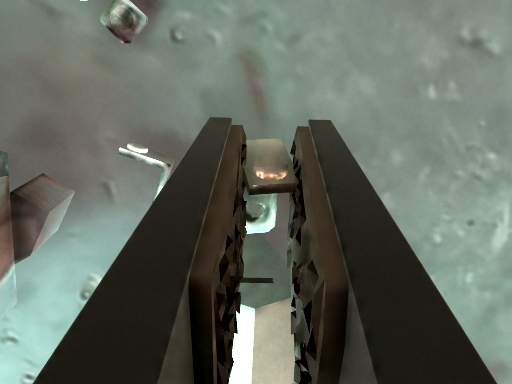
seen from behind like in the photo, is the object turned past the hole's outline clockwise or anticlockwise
anticlockwise
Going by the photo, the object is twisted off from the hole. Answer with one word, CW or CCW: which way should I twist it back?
CW
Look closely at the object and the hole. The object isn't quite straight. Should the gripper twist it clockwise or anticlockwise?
clockwise
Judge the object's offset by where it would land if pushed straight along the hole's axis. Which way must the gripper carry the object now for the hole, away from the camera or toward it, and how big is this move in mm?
Away from the camera, 3.4 mm.
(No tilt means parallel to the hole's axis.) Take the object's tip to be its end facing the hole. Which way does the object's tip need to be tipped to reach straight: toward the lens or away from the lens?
Toward the lens, by 20°.
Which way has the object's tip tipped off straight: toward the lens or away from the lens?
Away from the lens, by 20°.
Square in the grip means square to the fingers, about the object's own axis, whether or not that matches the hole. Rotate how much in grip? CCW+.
-13°
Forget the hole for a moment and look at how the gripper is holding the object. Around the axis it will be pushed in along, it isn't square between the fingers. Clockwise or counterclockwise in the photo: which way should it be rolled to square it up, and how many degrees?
clockwise, 13 degrees
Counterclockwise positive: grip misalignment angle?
+13°
